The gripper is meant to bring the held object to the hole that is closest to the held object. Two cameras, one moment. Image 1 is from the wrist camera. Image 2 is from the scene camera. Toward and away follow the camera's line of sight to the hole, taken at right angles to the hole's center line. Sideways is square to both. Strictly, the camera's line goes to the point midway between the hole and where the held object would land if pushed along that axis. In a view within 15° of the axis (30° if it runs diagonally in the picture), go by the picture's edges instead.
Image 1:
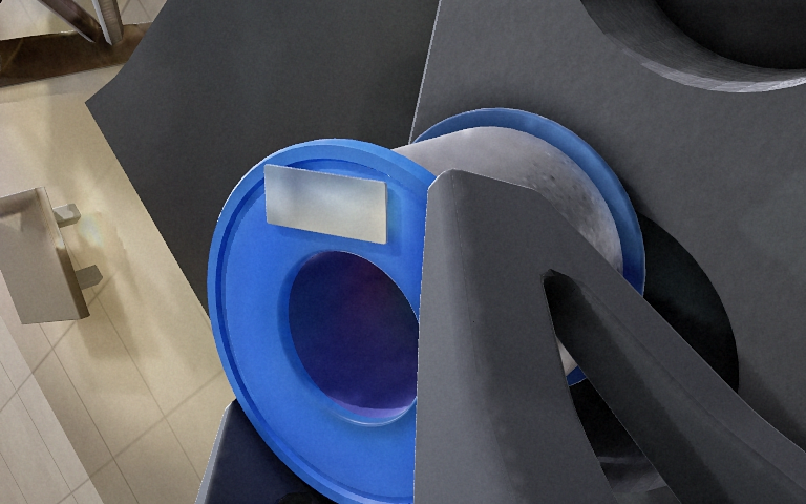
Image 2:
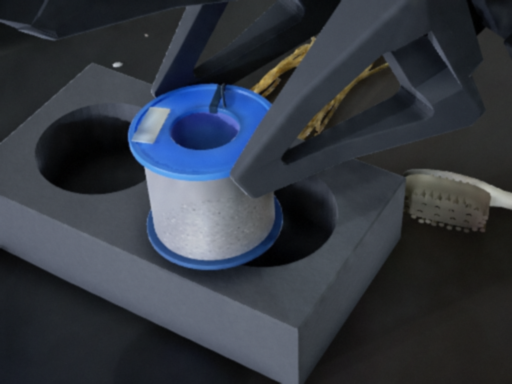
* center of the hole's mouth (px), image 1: (573, 346)
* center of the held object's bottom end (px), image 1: (503, 253)
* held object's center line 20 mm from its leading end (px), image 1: (438, 289)
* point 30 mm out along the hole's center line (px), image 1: (472, 426)
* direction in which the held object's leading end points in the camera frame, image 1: [0.56, -0.26, 0.79]
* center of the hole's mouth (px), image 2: (264, 211)
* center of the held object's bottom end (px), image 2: (215, 222)
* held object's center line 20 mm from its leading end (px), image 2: (210, 178)
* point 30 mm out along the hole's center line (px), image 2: (261, 149)
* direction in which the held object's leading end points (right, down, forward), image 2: [0.06, 0.76, 0.65]
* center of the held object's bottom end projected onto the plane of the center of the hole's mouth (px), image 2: (215, 228)
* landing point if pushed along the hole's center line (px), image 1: (512, 248)
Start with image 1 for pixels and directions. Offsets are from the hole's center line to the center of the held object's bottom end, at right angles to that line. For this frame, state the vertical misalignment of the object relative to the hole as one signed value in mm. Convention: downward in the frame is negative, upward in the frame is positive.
+19 mm
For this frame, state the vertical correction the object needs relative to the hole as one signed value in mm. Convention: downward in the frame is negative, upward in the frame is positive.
-19 mm
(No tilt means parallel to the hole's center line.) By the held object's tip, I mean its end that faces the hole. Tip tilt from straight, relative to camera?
4° away from the camera.
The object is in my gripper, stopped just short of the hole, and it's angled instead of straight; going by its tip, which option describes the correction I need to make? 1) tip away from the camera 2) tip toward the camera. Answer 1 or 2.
2
